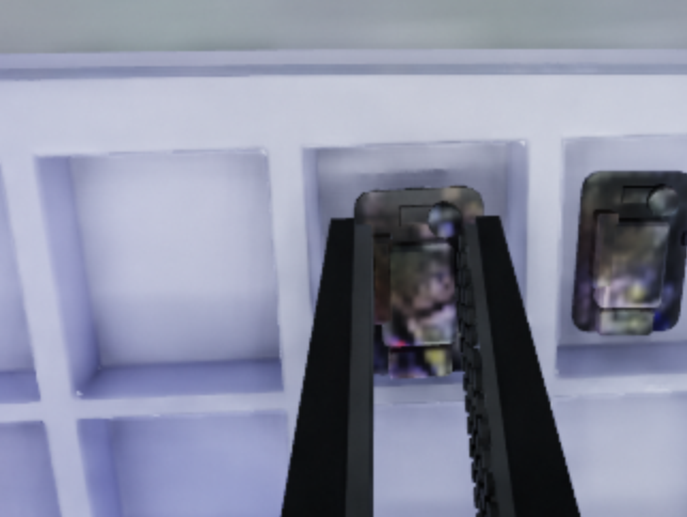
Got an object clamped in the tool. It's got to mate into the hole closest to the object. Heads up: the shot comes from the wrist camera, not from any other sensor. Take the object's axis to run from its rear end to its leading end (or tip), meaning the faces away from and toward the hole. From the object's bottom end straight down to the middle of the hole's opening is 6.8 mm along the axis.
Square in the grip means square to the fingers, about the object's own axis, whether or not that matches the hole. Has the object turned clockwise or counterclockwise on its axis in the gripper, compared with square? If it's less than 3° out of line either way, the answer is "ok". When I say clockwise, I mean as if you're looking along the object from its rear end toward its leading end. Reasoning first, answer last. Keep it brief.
Across its leading end, its midline runs from (357, 284) to (483, 278)
Square in the fingers, that would run from (357, 283) to (483, 280)
So it's rolled about 2° counterclockwise
So: ok

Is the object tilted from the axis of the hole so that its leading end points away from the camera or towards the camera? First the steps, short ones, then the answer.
If it were straight, the object would be seen about 21° from end-on
It's seen about 18° from end-on
Its rear end leans 21 - 18 = 3° towards the camera, so its leading end points away from the camera
So: Away

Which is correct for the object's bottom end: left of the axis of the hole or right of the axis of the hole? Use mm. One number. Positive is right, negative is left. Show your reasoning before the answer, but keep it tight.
Leading end at (420, 281), hole at (418, 269)
Gap along the axis ≈ 6.8 mm
Pushed straight in, it lands at (418, 270)
Its miss has a component of 0.1 px right
Scale that way ≈ 4.61 px/mm
Offset = 0.1 / 4.61 = 0.0 mm
So: 0.0

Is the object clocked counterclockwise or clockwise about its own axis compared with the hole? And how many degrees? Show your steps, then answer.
Across its leading end, its midline runs from (357, 284) to (483, 278)
Matched to the hole, that would run from (357, 284) to (483, 279)
So it's rolled about 1° counterclockwise
So: Counterclockwise, 1°
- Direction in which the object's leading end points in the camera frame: [-0.04, -0.20, 0.98]
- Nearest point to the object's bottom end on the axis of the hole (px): (420, 280)
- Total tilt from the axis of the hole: 3°
